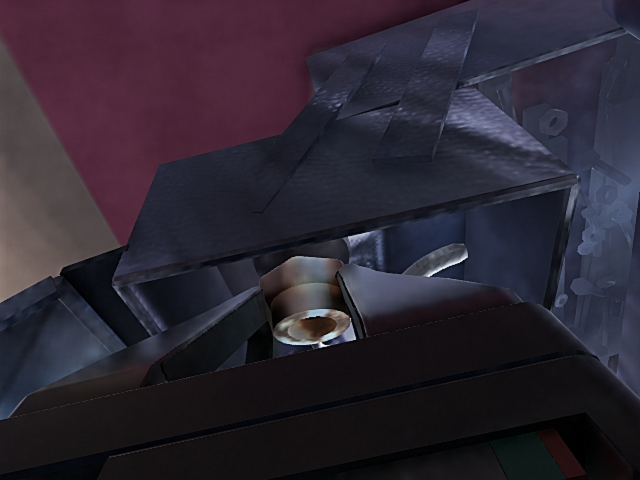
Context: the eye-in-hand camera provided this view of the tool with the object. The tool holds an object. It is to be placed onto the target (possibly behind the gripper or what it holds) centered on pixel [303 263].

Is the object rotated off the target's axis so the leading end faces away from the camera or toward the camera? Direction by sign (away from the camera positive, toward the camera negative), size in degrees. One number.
-15
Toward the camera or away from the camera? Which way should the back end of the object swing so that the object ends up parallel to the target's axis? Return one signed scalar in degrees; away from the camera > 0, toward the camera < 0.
-15
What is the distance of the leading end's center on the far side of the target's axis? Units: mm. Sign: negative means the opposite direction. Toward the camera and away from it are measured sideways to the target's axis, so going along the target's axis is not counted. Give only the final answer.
+0.4
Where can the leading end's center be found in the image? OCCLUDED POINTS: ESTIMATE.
(304, 279)
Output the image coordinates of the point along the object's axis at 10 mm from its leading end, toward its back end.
(309, 309)
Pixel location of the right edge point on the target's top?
(350, 257)
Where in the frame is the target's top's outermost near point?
(298, 224)
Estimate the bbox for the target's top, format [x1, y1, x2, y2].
[255, 224, 350, 296]
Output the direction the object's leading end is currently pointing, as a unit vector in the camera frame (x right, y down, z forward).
[-0.16, -0.79, 0.59]
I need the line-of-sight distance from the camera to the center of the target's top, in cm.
13.2 cm
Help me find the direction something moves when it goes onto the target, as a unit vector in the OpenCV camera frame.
[-0.10, -0.62, 0.78]
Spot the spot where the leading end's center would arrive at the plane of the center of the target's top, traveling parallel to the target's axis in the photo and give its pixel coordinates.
(302, 264)
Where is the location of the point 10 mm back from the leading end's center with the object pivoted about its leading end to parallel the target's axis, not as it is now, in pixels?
(307, 304)
